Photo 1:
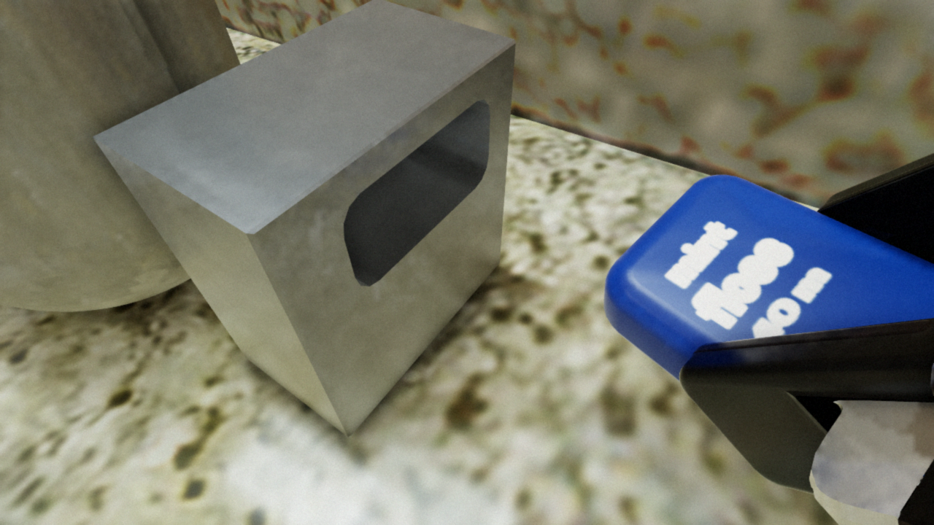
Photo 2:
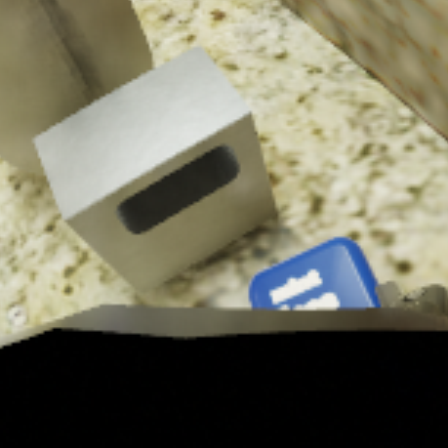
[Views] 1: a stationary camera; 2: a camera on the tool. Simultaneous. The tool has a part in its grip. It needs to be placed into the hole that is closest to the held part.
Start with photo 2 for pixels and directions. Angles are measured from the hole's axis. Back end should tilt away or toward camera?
away
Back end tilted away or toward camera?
toward
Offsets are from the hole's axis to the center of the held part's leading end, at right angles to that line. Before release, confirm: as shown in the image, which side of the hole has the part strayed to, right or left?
Right
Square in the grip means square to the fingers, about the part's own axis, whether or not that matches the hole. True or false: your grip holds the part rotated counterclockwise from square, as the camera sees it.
True
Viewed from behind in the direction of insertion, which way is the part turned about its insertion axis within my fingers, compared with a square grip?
Anticlockwise
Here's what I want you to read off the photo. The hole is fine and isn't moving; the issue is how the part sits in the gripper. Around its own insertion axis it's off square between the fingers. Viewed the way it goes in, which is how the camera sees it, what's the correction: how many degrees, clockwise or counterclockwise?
2.3 degrees clockwise
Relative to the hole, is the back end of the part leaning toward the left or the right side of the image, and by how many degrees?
Toward the left side, 13.6 degrees
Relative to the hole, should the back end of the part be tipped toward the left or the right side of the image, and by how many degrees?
Toward the right side, 13.6 degrees
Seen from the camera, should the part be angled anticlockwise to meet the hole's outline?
No
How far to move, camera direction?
10.0 mm toward the camera.
